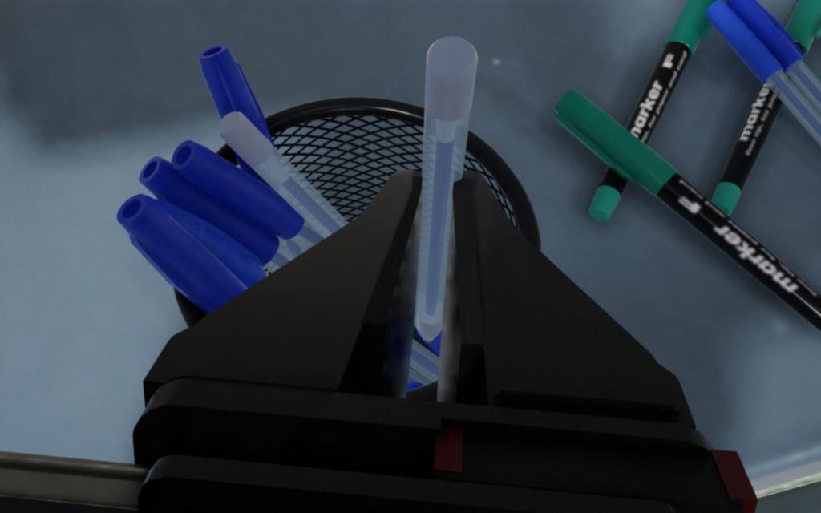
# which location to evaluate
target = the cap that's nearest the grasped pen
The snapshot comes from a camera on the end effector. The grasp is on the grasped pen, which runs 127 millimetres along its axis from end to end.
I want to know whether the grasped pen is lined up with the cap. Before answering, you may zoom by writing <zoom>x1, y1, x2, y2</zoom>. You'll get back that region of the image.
<zoom>360, 290, 520, 450</zoom>
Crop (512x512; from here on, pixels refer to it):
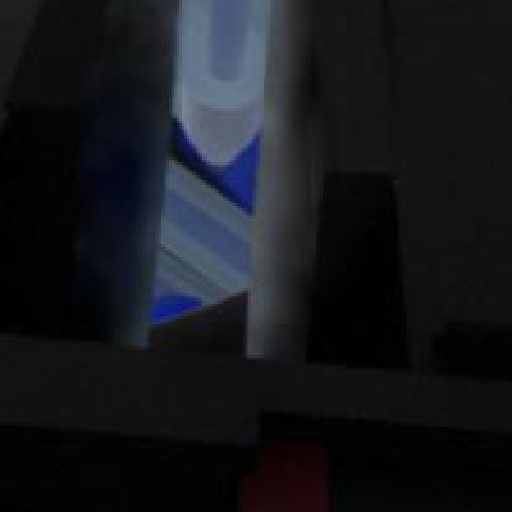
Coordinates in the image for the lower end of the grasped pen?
(216, 171)
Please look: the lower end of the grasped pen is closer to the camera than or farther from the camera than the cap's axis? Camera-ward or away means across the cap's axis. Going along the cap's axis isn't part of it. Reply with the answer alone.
Farther
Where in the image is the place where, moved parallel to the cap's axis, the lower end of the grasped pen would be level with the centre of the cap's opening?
(202, 268)
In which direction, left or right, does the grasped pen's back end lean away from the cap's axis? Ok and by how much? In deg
Left, 1°
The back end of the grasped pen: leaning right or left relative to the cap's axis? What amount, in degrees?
Left, 1°
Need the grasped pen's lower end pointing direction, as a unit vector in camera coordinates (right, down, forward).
[-0.01, 0.42, 0.91]
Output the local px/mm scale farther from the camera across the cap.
10.5
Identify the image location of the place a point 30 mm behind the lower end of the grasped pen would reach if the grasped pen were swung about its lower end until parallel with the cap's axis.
(240, 8)
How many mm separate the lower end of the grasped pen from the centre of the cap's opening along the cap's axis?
21.5 mm
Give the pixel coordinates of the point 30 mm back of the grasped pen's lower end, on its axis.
(228, 39)
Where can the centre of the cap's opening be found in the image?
(176, 342)
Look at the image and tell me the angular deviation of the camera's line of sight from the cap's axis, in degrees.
21°
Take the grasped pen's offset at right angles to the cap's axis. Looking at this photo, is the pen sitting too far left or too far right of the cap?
It's sitting too far right.
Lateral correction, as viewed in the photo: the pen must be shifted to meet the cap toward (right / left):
Left
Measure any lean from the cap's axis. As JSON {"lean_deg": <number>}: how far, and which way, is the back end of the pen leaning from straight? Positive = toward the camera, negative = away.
{"lean_deg": 5}
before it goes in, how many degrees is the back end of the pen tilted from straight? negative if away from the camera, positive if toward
+5°
